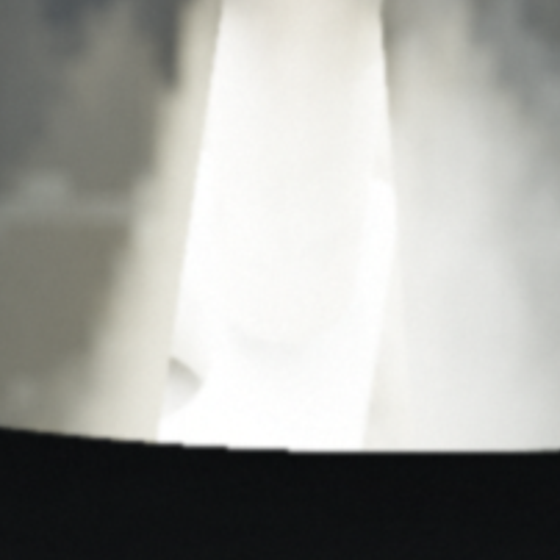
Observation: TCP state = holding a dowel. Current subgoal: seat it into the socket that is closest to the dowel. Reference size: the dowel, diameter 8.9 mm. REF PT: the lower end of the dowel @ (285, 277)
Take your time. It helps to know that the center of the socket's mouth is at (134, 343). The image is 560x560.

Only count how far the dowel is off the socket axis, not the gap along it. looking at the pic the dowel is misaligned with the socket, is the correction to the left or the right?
to the left
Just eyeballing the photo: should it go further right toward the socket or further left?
It should go further left.
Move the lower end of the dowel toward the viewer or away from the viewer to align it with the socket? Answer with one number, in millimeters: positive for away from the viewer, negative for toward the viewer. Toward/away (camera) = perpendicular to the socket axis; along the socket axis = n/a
-2.8
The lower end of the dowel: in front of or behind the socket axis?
Behind
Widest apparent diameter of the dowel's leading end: 144 px
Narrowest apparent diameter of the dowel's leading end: 132 px
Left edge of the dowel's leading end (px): (213, 278)
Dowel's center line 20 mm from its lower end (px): (293, 129)
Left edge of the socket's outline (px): (51, 344)
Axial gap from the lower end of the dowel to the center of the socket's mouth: 3.6 mm
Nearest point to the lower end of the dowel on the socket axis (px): (132, 322)
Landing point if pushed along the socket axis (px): (283, 299)
